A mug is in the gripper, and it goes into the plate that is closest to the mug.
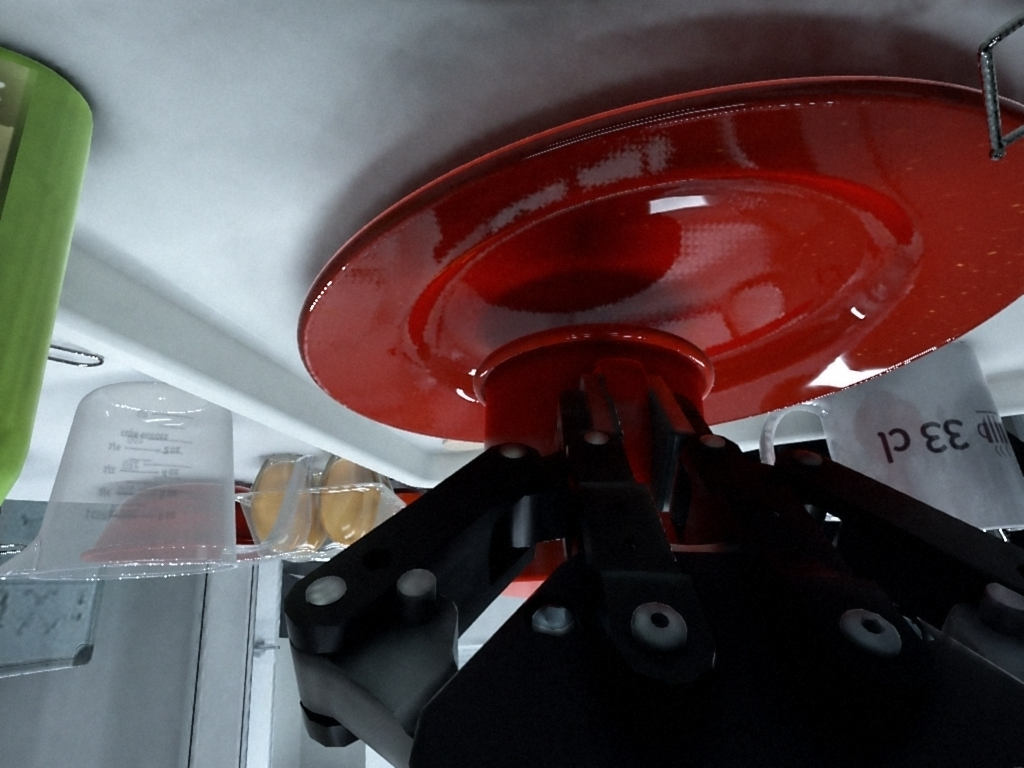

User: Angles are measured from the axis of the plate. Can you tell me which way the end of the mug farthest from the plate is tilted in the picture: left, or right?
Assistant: Left
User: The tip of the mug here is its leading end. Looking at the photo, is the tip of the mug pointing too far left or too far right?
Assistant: It's pointing too far right.
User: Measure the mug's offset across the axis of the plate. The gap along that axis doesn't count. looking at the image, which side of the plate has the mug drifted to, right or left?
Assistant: left
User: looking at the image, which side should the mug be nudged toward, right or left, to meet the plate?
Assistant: right
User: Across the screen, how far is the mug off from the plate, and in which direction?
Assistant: 26.3 mm to the left
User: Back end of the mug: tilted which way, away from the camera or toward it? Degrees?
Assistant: Toward the camera, 6°
